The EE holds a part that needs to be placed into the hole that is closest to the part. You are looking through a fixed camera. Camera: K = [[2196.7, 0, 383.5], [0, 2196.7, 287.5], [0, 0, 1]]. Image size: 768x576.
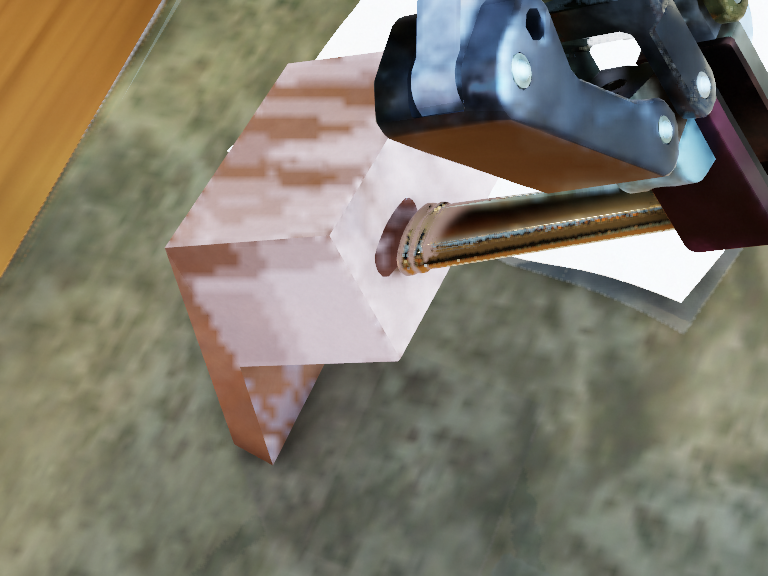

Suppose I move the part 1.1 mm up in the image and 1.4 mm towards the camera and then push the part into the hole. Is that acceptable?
No. Tilt the part's back end 4 deg down in the image and 2 deg away from the camera, pivoting on its leading end. Then make that move, and slide it straight in.
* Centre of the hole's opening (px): [396, 237]
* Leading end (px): [410, 240]
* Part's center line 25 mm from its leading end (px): [500, 227]
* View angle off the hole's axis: 56 deg
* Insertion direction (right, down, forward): [-0.82, 0.05, 0.56]
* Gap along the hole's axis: 2.7 mm
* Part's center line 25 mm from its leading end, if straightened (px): [504, 234]
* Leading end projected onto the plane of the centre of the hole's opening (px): [400, 241]
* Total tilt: 4 deg
